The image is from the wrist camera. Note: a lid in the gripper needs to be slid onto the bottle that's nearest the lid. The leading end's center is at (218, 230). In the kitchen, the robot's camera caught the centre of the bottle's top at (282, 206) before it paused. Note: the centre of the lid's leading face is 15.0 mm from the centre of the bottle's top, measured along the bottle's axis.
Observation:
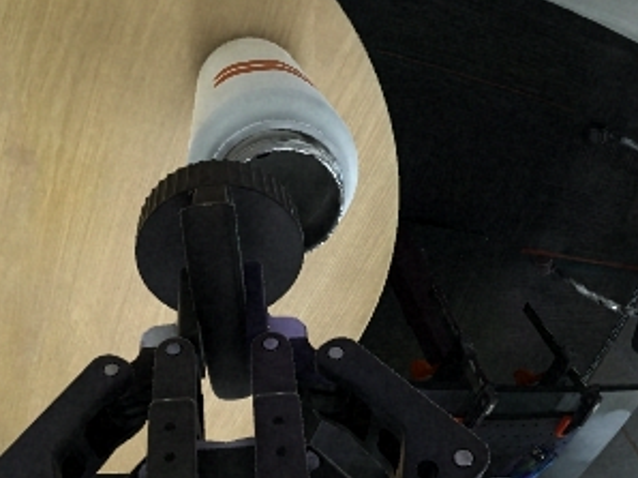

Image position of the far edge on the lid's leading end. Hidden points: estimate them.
(230, 290)
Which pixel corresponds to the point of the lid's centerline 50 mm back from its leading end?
(222, 310)
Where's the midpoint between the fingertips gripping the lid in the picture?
(221, 283)
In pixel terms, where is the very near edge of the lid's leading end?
(205, 158)
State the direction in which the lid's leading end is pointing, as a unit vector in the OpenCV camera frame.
[-0.06, -0.52, 0.86]
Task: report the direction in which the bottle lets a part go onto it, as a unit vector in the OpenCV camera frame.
[-0.04, -0.43, 0.90]
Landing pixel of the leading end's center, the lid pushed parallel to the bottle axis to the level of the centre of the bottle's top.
(218, 214)
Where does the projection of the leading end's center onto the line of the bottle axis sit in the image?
(286, 222)
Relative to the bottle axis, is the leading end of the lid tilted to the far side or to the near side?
Near side
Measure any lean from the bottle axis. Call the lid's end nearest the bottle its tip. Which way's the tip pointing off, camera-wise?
Toward the camera.
